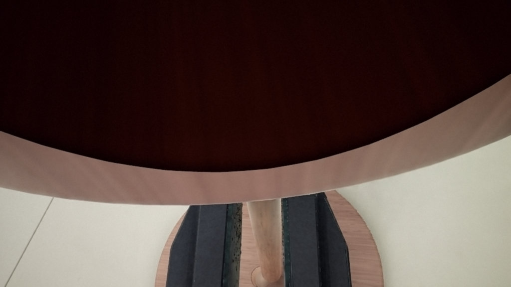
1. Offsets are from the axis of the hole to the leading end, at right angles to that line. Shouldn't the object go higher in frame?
No
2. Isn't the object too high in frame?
Yes
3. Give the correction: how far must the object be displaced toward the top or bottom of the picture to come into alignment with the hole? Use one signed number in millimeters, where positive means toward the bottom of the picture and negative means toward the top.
+1 mm
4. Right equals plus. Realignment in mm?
-8 mm
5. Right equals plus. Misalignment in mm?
8 mm
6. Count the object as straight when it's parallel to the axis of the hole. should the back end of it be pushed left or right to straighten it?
left
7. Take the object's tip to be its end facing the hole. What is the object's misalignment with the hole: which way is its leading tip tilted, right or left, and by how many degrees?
Left, 12 degrees
